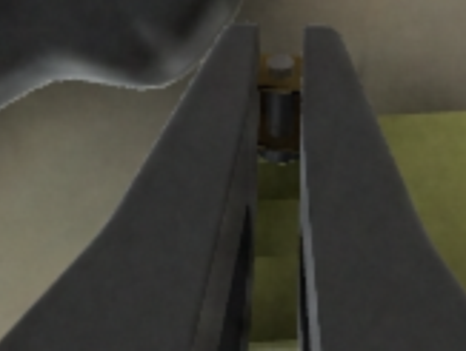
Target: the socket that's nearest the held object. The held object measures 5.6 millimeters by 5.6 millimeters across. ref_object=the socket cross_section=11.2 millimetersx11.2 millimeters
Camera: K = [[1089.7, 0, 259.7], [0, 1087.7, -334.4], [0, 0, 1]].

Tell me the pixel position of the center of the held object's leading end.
(281, 155)
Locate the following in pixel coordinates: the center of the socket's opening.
(283, 206)
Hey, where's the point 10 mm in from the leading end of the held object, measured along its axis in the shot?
(280, 63)
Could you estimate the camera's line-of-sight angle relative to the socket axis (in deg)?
38
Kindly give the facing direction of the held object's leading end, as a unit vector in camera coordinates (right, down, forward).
[0.01, 0.98, 0.22]
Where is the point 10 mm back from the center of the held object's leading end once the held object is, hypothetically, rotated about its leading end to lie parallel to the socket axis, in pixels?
(280, 80)
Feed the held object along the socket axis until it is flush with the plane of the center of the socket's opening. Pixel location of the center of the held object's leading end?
(282, 234)
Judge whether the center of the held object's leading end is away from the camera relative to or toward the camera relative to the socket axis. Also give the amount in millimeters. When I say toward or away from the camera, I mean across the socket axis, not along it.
3.2 mm toward
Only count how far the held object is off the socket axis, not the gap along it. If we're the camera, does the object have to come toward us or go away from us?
away from us
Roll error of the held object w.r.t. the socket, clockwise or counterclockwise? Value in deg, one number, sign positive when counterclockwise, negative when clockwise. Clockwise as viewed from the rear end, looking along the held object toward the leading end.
-10
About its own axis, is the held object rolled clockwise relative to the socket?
Yes
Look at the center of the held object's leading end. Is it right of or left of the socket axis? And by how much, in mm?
0.1 mm left
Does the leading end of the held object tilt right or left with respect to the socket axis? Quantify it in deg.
0 degrees
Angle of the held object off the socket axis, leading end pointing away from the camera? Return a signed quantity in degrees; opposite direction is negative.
-13
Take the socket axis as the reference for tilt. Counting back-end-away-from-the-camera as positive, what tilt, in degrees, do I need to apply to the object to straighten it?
-13 degrees
